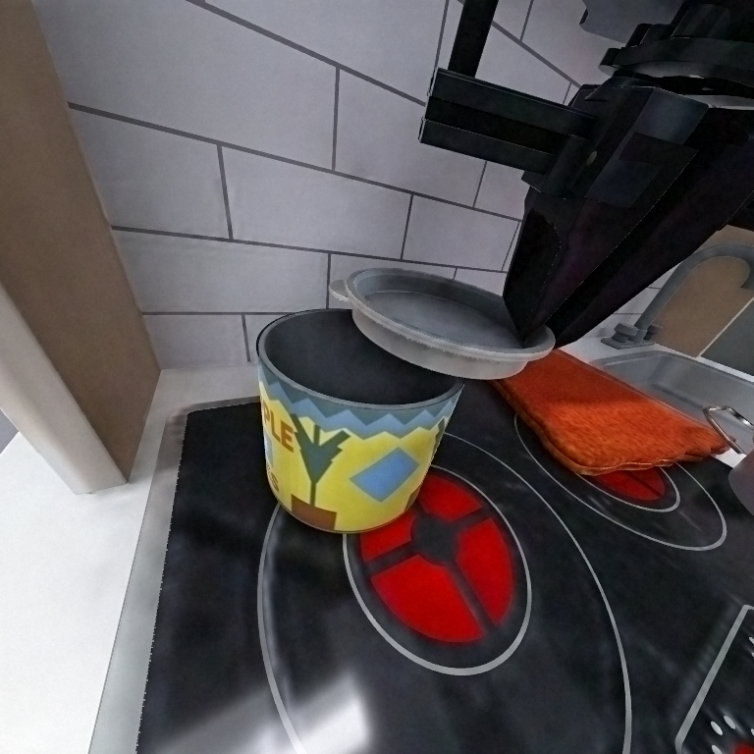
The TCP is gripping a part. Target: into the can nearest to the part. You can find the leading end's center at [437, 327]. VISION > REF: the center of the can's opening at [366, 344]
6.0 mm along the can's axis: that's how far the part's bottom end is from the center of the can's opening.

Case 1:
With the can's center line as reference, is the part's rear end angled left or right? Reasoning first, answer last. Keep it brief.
Leading end at [437, 327]
10 mm back along its center line: [447, 299]
If it were straight, that would be at [446, 298]
The difference has a component of 1.3 px right
At about 3.19 px/mm, that's 1.3 / 3.19 = 0.4 mm
Its rear end leans asin(0.4 / 10) = 2° that way, so its leading end points left
Answer: right
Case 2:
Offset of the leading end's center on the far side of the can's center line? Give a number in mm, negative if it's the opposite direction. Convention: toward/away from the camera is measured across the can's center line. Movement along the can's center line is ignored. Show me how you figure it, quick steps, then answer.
Leading end at [437, 327], can at [366, 344]
Gap along the axis ≈ 6.0 mm
Pushed straight in, it lands at [432, 343]
Its miss has a component of 15.5 px away from the camera
Scale that way ≈ 1.23 px/mm
Offset = 15.5 / 1.23 = 12.6 mm
Answer: 12.6
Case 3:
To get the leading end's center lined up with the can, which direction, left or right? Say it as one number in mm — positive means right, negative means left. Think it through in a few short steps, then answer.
Leading end at [437, 327], can at [366, 344]
Gap along the axis ≈ 6.0 mm
Pushed straight in, it lands at [432, 343]
Its miss has a component of 63.6 px right
Scale that way ≈ 3.02 px/mm
Offset = 63.6 / 3.02 = 21.1 mm
Answer: -21.1
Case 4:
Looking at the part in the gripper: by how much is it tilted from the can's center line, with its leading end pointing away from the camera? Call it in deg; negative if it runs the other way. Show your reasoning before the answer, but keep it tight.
Leading end at [437, 327]
10 mm back along its center line: [447, 299]
If it were straight, that would be at [446, 298]
The difference has a component of 0.4 px toward the camera
At about 0.8 px/mm, that's 0.4 / 0.8 = 0.5 mm
Its rear end leans asin(0.5 / 10) = 3° that way, so its leading end points away from the camera
Answer: 3
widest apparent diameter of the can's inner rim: 197 px
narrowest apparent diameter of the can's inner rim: 89 px
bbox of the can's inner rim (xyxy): [265, 310, 459, 403]
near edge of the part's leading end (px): [438, 373]
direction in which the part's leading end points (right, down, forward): [-0.20, 0.80, 0.57]
